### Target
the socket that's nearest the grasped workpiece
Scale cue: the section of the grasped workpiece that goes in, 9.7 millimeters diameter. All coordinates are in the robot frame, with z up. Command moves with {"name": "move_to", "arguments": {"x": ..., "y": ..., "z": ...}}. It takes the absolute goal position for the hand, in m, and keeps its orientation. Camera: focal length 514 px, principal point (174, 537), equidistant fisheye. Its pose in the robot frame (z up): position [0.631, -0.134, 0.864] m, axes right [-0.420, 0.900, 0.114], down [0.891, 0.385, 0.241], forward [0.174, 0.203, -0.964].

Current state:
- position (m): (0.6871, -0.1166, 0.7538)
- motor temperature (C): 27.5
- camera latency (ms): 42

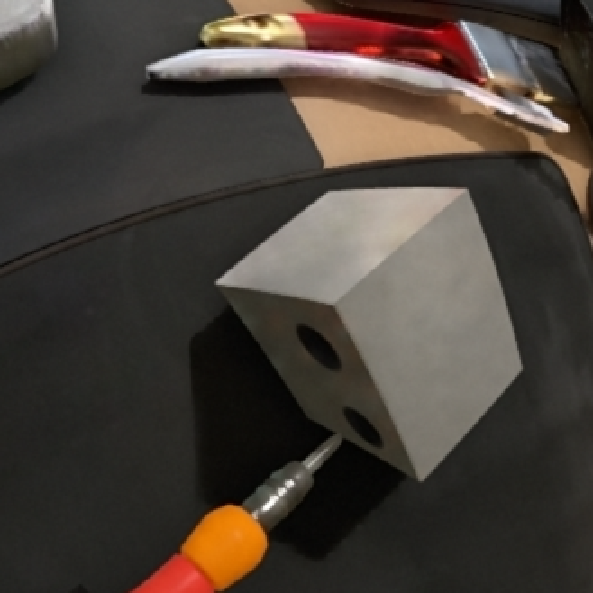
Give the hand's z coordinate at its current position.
0.7538
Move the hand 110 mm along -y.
{"name": "move_to", "arguments": {"x": 0.6871, "y": -0.2266, "z": 0.7538}}
